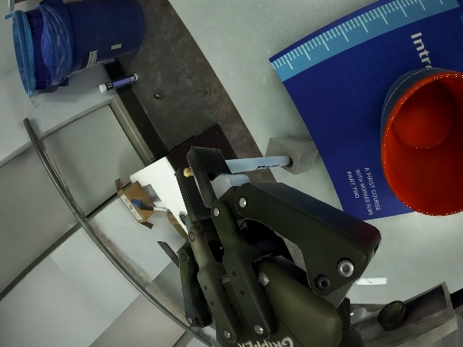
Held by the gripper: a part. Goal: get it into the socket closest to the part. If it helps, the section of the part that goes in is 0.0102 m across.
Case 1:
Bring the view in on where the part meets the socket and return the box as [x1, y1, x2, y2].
[230, 110, 330, 210]
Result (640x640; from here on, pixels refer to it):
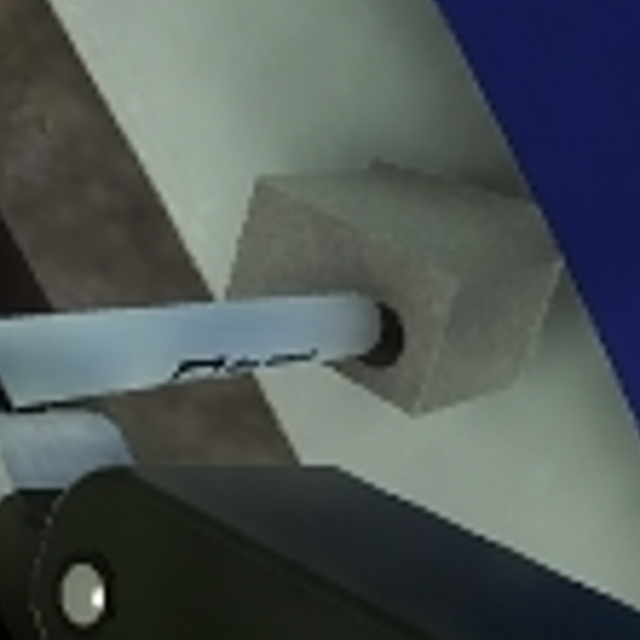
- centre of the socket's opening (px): (377, 335)
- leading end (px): (356, 323)
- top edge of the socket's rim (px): (370, 302)
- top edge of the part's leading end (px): (351, 293)
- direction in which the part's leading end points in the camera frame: [0.66, -0.10, 0.74]
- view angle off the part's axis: 27.2 degrees
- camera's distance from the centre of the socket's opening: 22.9 cm
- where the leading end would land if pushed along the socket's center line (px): (360, 322)

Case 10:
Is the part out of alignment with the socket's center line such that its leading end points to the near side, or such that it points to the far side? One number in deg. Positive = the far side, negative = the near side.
8.1

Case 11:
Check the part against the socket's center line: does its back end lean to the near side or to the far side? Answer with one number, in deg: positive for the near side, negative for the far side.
8.1

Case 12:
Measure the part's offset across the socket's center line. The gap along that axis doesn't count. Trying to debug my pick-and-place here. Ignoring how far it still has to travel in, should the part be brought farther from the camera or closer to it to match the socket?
Closer

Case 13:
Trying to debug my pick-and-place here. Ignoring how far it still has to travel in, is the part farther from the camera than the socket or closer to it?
Farther

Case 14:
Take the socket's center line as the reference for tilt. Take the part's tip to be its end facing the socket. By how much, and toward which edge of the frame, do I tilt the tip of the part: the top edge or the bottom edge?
2.3° toward the top edge

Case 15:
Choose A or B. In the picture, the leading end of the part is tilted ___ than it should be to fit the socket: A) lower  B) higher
A
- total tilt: 8.4 degrees
